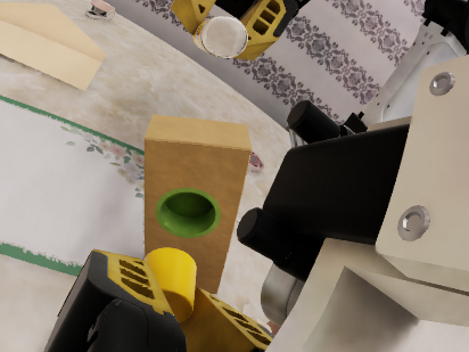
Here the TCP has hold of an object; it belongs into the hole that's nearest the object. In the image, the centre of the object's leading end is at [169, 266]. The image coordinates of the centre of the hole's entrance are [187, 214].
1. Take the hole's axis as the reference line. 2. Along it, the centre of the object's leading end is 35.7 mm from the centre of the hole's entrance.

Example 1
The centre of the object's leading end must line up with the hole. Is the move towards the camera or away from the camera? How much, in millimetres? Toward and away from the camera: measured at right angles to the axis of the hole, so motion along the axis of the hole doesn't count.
Towards, 3 mm
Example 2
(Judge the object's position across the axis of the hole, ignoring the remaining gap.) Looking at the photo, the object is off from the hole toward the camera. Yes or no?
No
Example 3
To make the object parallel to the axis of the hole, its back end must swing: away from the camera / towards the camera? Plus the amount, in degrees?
Away, 4 degrees
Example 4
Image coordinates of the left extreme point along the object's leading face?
[143, 263]
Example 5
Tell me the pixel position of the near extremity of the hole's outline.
[190, 192]
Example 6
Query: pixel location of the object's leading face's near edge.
[171, 247]
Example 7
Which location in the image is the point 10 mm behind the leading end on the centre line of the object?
[167, 282]
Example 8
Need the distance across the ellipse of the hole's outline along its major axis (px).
56 px
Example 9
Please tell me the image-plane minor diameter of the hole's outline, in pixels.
42 px
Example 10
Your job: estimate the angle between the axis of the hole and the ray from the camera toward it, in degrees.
41 degrees
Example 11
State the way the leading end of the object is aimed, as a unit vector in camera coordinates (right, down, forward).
[0.10, -0.64, 0.77]
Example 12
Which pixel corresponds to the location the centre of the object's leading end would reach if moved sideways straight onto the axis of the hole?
[182, 264]
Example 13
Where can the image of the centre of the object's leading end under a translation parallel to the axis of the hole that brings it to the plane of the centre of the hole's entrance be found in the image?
[176, 217]
